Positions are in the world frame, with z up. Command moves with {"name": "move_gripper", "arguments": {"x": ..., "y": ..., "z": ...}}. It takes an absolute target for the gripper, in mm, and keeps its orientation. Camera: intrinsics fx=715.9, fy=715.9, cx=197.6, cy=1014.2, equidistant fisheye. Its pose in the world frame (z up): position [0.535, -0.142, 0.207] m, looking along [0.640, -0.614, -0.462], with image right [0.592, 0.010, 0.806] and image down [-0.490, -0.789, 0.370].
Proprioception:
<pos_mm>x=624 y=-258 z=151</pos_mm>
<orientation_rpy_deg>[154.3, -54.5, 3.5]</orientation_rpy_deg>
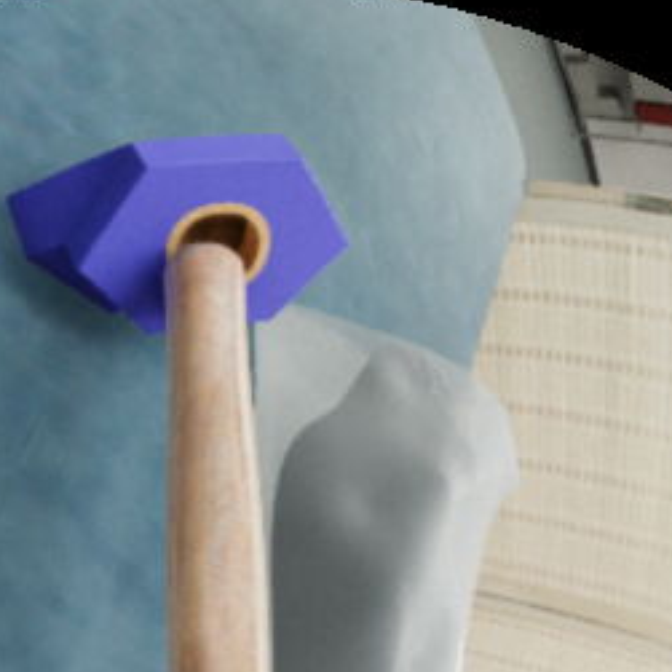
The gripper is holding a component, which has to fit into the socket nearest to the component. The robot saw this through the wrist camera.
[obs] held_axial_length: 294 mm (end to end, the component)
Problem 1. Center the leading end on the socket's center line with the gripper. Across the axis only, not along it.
{"name": "move_gripper", "arguments": {"x": 622, "y": -253, "z": 158}}
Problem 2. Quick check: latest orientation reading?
[154.3, -54.5, 3.5]
